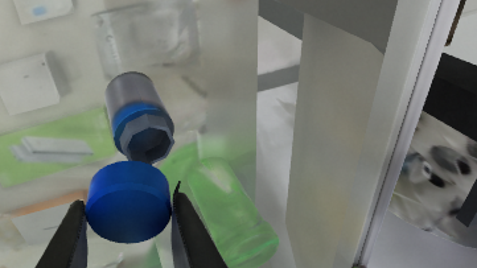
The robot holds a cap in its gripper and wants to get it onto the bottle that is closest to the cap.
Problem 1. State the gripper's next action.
Swing the cap's back end 12 degrees right and 3 degrees to the far side, pivoting on its leading end. Move the cap 1.10 cm right and 0.26 cm to the far side. Then push it straight on.

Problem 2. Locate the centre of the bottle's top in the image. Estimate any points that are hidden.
(148, 146)

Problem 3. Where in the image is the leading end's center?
(129, 190)

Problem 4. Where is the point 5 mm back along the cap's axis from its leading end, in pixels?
(129, 203)

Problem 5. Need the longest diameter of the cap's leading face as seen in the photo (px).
81 px

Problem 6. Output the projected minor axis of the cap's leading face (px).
57 px

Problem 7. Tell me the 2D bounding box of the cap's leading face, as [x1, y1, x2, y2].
[88, 160, 169, 217]

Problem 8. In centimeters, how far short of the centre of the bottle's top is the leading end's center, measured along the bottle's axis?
1.86 cm

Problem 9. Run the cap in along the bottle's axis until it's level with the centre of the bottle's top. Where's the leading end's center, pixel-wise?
(119, 150)

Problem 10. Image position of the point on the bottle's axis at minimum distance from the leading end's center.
(162, 184)

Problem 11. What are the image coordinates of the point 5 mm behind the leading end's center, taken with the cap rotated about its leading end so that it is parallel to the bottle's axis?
(132, 203)

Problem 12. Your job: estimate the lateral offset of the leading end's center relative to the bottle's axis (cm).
1.12 cm

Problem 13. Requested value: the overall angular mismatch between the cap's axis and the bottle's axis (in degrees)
12 degrees
